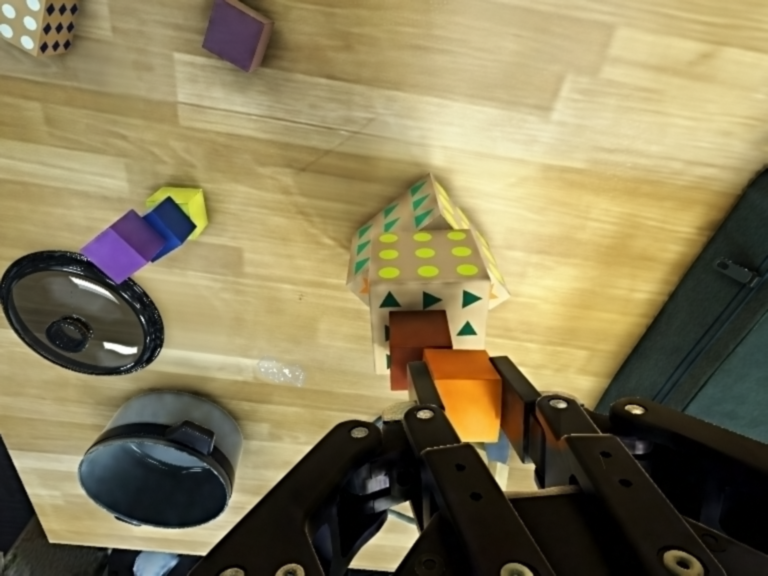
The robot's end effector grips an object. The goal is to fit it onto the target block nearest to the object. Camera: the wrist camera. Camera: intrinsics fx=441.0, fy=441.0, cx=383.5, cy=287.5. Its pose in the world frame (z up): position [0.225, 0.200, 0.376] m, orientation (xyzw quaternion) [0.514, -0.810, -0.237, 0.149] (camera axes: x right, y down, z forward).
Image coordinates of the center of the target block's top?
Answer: (420, 369)

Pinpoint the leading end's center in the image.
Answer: (451, 377)

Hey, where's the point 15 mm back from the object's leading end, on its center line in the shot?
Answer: (460, 396)

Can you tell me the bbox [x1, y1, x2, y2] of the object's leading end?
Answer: [418, 348, 485, 405]

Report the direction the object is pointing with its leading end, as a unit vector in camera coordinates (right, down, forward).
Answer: [-0.06, -0.28, 0.96]

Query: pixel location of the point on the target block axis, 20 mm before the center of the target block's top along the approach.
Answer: (424, 406)

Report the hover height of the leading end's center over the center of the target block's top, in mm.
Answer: 5

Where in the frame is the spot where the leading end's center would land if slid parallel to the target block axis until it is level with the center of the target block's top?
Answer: (450, 369)

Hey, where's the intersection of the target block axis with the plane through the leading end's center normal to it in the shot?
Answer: (421, 377)

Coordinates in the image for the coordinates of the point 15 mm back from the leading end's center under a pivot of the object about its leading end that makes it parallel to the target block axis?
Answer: (457, 405)

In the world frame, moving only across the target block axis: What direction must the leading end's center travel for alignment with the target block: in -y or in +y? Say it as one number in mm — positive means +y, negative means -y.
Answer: 11

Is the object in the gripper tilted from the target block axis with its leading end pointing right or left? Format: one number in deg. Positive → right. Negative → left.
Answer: -6.1

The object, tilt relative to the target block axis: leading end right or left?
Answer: Left

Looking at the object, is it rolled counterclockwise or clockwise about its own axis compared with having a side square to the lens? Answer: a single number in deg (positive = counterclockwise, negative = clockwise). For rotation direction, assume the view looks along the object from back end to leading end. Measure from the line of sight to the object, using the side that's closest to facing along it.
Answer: -26.2

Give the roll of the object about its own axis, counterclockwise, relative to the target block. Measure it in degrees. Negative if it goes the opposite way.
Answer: -4.8

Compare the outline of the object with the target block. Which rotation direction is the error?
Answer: Clockwise

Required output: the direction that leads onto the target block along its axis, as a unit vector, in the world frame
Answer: [0.00, 0.00, -1.00]

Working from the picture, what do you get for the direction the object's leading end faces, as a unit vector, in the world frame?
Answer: [-0.23, 0.18, -0.96]

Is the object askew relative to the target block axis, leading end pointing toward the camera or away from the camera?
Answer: Away

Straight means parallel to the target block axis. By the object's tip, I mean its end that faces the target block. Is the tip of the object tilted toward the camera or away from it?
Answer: away
